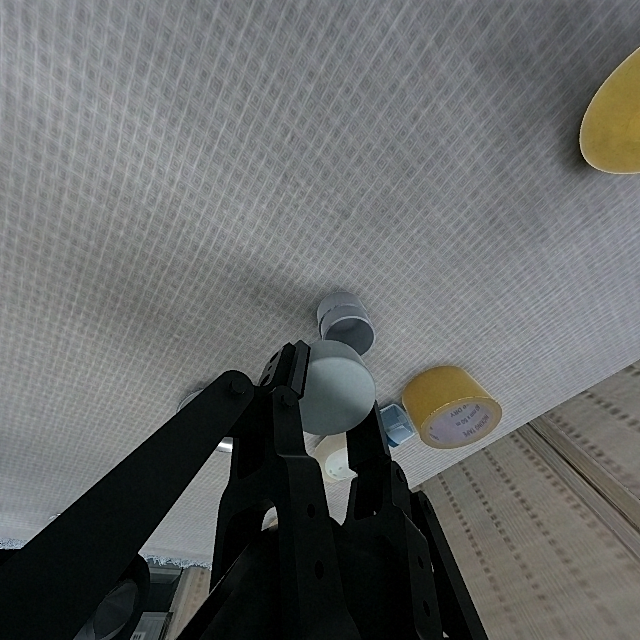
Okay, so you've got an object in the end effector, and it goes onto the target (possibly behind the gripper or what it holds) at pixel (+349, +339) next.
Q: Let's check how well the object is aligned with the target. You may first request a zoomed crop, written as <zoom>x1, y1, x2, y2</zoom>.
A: <zoom>240, 240, 450, 450</zoom>
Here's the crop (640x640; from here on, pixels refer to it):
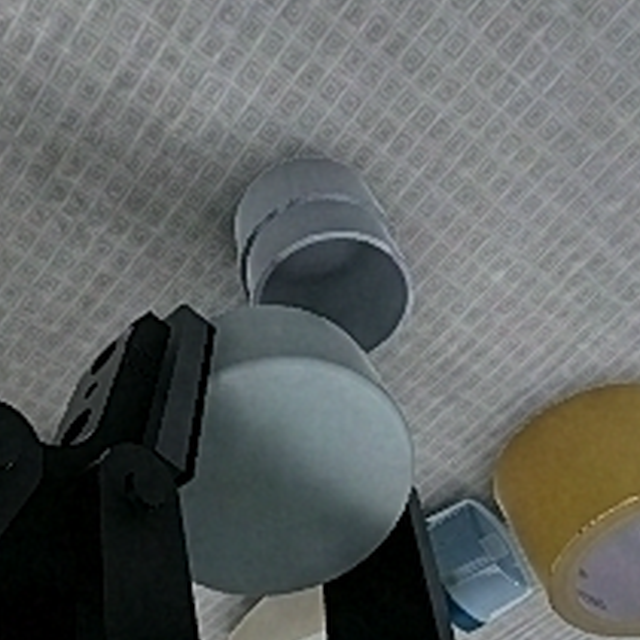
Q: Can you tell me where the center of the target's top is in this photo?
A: (333, 304)
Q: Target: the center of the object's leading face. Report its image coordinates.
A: (259, 416)
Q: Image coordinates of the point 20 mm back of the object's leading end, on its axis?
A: (275, 479)
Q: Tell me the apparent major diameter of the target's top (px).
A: 165 px
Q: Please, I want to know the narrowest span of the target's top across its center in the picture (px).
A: 134 px
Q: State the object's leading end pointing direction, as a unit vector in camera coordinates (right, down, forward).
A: [-0.12, -0.31, 0.94]
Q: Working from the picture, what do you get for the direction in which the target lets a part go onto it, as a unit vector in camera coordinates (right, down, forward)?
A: [-0.06, -0.47, 0.88]
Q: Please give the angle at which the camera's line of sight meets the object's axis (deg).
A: 35 deg
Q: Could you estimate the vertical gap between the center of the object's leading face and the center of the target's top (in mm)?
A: 41.5 mm
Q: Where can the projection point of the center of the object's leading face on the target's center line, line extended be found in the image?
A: (370, 411)
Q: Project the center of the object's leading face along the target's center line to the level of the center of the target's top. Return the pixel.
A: (246, 307)
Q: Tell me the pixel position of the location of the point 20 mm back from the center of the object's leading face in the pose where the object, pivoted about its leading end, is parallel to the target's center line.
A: (269, 494)
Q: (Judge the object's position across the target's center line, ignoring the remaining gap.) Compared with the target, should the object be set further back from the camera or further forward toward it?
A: Further back
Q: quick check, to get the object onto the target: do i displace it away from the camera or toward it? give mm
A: away from the camera, 5.5 mm
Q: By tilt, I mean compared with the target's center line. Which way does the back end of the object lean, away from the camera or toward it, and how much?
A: Toward the camera, 9 degrees.
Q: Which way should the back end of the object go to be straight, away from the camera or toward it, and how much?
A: Away from the camera, 9 degrees.
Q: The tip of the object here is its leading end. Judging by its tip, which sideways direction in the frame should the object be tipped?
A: Right
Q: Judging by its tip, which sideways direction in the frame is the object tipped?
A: Left
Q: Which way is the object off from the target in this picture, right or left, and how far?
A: Left, 23.2 mm
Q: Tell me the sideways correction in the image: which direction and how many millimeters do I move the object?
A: Right, 23.2 mm
